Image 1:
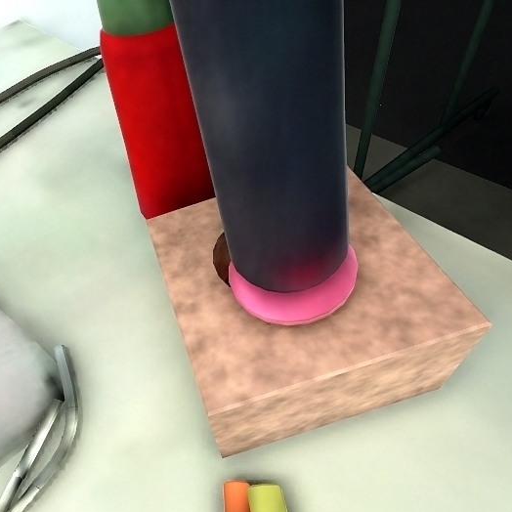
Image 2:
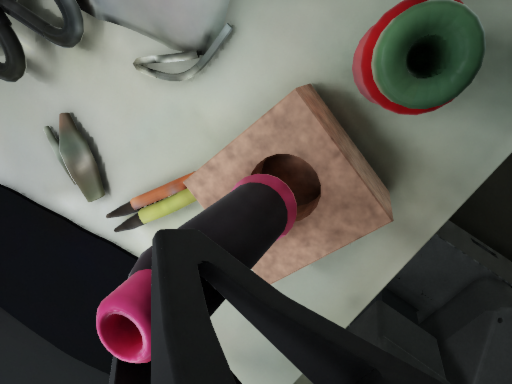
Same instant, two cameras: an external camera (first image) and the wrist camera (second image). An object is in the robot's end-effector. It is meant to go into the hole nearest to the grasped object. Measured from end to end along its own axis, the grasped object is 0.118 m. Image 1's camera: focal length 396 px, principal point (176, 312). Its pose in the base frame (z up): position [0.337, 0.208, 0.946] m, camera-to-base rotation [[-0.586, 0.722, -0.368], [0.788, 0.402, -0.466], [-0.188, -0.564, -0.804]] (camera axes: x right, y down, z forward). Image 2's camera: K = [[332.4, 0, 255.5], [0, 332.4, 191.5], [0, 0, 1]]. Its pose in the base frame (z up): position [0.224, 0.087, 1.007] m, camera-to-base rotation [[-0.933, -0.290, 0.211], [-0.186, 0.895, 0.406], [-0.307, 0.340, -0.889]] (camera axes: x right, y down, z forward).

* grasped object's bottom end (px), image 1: (290, 274)
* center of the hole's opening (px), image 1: (269, 252)
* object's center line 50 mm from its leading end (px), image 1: (276, 135)
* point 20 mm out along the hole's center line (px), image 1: (269, 209)
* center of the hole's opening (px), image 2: (283, 189)
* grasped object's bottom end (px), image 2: (262, 207)
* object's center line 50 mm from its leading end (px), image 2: (226, 240)
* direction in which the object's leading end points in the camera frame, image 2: [0.33, -0.24, 0.91]
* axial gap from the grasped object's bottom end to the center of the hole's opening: 3.9 mm
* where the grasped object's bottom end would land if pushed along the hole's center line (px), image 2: (264, 204)
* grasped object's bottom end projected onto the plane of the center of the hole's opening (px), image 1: (290, 281)

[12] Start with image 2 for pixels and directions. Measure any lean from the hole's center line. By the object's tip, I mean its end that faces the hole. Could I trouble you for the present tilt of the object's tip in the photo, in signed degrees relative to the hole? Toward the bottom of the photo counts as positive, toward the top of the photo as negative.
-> +6°

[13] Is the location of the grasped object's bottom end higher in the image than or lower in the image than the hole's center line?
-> lower

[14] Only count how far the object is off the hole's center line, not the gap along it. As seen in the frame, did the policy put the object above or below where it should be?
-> Below

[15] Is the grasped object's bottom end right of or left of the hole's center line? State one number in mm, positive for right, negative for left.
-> -10.8

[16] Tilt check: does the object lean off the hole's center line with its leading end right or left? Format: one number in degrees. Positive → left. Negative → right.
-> -2

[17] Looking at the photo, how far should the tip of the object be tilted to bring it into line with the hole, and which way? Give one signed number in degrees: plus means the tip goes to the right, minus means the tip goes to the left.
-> -2°
